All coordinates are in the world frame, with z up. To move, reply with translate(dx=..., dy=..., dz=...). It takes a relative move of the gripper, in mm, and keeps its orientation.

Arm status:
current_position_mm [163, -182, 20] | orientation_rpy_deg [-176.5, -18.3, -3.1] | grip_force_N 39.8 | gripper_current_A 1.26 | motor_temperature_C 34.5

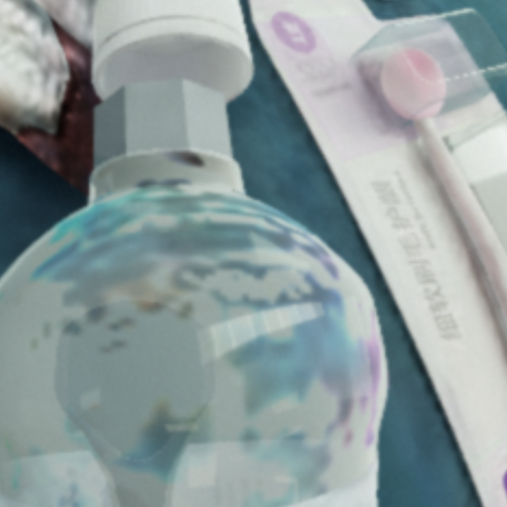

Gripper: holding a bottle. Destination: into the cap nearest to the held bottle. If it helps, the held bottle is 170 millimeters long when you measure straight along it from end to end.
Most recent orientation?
[-176.5, -18.3, -3.1]
